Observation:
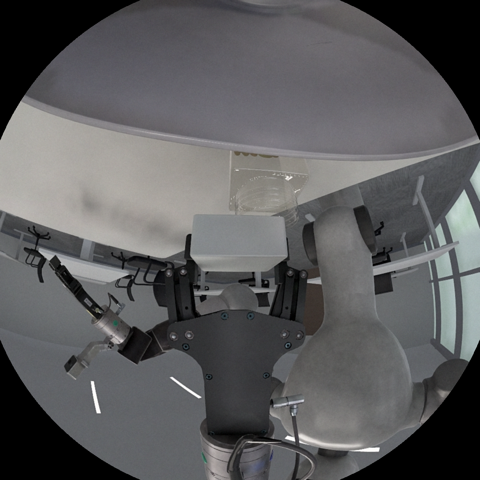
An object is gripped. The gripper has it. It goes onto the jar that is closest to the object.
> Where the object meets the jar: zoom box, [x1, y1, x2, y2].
[110, 100, 320, 310]
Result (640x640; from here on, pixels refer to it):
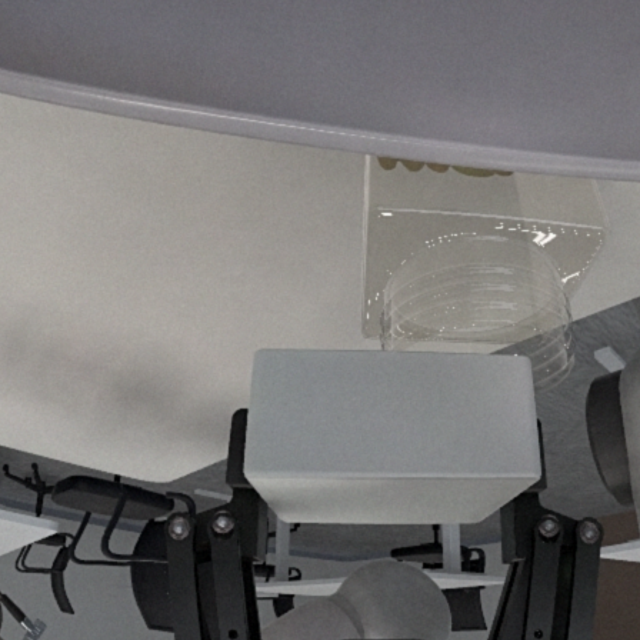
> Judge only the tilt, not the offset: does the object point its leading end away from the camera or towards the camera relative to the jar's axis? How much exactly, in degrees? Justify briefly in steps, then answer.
Leading end at (386, 402)
20 mm back along its center line: (386, 481)
If it were straight, that would be at (387, 480)
The difference has a component of 0.7 px away from the camera
At about 1.14 px/mm, that's 0.7 / 1.14 = 0.6 mm
Its back end leans asin(0.6 / 20) = 2° that way, so its leading end points towards the camera
So: 2° towards
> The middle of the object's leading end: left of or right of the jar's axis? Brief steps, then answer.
Leading end at (386, 402), jar at (480, 372)
Gap along the axis ≈ 4.0 mm
Pushed straight on, it lands at (386, 387)
Its miss has a component of 94.7 px left
Scale that way ≈ 4.12 px/mm
Offset = 94.7 / 4.12 = 23.0 mm
So: left
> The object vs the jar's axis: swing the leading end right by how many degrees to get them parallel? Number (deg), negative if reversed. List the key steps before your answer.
Leading end at (386, 402)
20 mm back along its center line: (386, 481)
If it were straight, that would be at (387, 480)
The difference has a component of 0.5 px left
At about 4.24 px/mm, that's 0.5 / 4.24 = 0.1 mm
Its back end leans asin(0.1 / 20) = 0° that way
So: 0
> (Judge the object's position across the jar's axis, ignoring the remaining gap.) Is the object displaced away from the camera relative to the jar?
Yes
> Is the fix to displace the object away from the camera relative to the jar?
No
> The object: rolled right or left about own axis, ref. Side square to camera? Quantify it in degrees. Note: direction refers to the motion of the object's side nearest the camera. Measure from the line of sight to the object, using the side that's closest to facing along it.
3° right
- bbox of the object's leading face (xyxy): [251, 348, 533, 438]
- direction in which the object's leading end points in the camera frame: [-0.01, -0.95, 0.32]
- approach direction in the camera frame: [-0.01, -0.94, 0.35]
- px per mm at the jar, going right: 4.2
